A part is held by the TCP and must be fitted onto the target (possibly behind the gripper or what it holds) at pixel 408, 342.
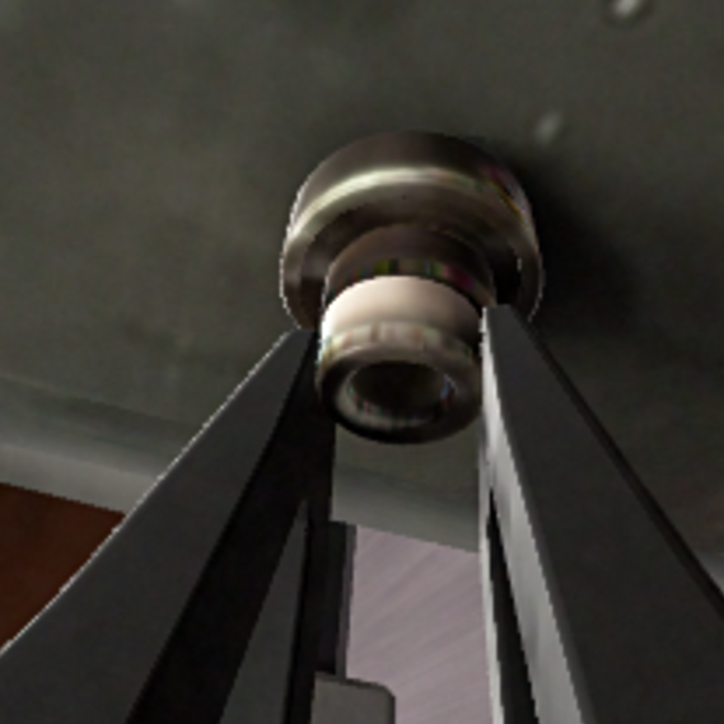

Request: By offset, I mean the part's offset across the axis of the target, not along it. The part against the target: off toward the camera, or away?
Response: toward the camera

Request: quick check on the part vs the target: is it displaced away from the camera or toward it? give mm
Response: toward the camera, 3.0 mm
